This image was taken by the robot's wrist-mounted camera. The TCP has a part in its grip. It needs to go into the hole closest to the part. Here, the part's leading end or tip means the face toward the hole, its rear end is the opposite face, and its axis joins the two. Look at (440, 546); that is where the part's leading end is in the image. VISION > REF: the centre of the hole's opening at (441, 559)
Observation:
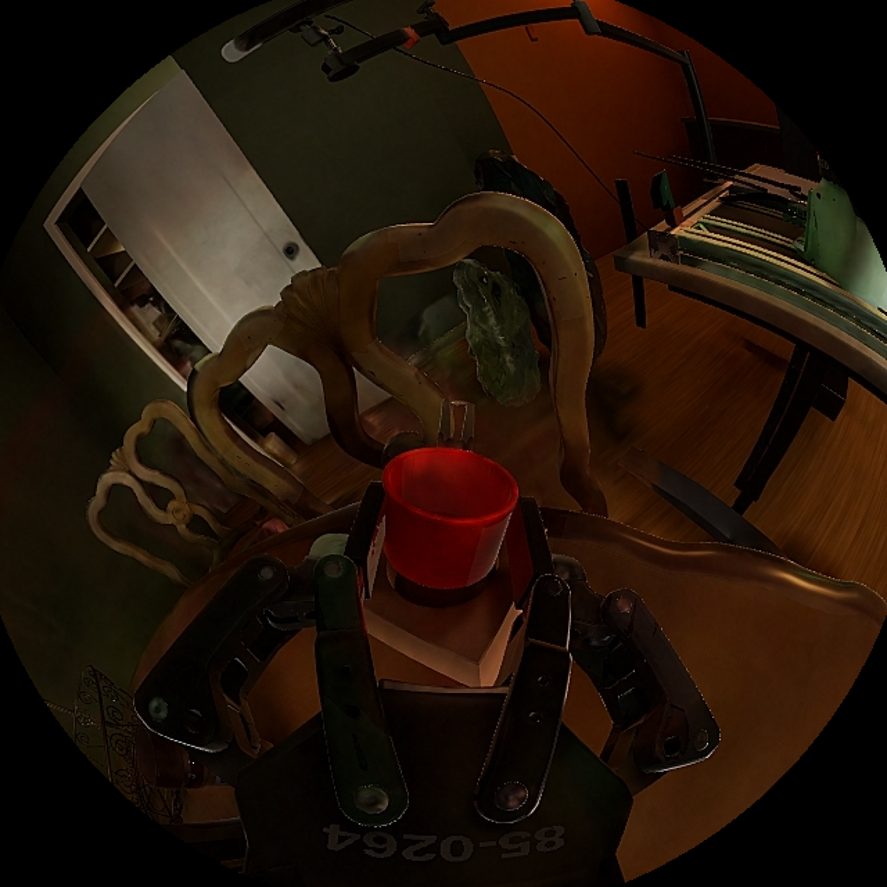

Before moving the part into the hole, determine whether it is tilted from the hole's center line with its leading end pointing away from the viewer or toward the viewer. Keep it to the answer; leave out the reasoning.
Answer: Toward
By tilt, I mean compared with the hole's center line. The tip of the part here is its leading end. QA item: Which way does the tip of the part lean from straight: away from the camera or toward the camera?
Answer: The tip leans 4° toward the camera.
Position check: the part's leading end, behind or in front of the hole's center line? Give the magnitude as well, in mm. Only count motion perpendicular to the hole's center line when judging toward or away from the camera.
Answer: Behind, 1.4 mm
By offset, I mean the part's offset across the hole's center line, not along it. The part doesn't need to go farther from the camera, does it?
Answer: No, it doesn't.
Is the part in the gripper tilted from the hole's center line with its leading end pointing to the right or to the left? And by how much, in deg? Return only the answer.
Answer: Left, 14 deg
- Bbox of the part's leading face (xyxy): [383, 512, 495, 590]
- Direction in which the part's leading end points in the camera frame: [-0.12, 0.89, 0.43]
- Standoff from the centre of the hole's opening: 7.8 mm
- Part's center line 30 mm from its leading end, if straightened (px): (430, 494)
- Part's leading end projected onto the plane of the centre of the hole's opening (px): (442, 557)
